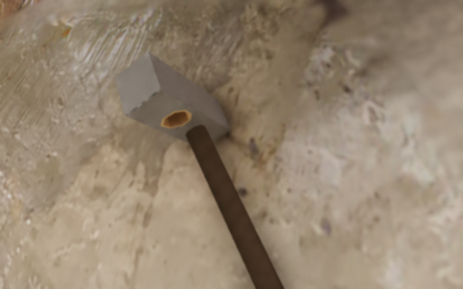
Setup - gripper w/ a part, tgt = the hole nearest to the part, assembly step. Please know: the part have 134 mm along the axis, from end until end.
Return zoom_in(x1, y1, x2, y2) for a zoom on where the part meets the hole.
zoom_in(120, 70, 230, 180)
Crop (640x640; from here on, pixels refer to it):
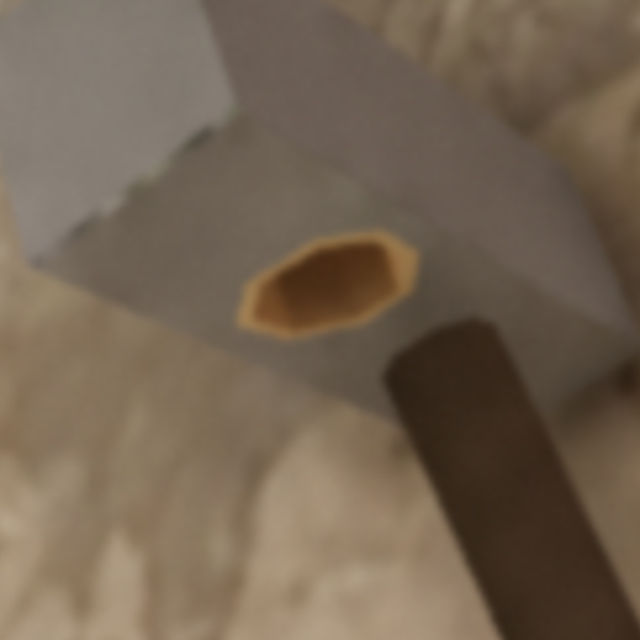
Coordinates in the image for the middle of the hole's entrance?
[329, 288]
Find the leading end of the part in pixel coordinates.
[438, 350]
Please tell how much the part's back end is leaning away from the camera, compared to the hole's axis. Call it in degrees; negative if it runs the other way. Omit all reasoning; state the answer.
8
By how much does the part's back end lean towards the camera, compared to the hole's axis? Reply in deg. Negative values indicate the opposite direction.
-8
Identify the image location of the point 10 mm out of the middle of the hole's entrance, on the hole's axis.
[358, 373]
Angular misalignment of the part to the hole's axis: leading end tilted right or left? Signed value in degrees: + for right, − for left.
-5
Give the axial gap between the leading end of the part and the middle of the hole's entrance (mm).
9.1 mm
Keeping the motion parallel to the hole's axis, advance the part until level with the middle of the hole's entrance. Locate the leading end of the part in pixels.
[410, 274]
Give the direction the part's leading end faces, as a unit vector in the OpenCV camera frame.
[-0.43, -0.85, 0.31]
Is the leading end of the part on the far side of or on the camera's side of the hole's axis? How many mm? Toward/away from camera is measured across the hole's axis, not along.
far side, 2.3 mm
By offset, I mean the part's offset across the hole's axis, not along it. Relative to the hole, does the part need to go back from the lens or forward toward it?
Forward toward the lens, 2.3 mm.
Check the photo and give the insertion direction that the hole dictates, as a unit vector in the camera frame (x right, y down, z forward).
[-0.35, -0.82, 0.45]
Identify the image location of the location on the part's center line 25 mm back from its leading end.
[547, 581]
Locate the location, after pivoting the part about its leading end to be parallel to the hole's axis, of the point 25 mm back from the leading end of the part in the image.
[523, 577]
